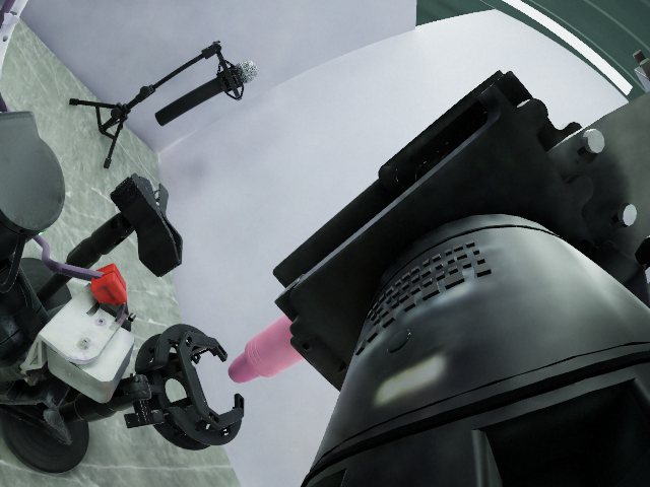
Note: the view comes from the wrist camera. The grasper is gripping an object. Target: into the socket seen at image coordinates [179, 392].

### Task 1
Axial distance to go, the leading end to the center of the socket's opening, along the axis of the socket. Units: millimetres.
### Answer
57.4 mm

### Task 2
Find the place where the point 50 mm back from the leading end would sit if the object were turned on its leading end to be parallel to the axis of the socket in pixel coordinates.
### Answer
[289, 352]

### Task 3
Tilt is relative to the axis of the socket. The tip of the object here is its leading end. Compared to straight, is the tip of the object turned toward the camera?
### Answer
No

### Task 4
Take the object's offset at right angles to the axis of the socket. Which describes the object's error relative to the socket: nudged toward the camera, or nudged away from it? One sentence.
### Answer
It's nudged away from the camera.

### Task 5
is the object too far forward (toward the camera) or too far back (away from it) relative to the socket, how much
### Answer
too far back, 8.6 mm

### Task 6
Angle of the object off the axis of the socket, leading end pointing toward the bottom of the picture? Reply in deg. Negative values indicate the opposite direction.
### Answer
6

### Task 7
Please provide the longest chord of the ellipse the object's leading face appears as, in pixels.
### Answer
21 px

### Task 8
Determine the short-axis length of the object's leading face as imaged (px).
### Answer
15 px

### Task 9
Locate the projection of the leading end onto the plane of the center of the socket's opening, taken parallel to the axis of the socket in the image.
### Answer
[185, 392]

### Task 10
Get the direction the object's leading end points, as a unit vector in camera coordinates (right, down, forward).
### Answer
[-0.72, 0.60, 0.35]

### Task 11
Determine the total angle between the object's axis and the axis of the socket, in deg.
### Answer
22 deg
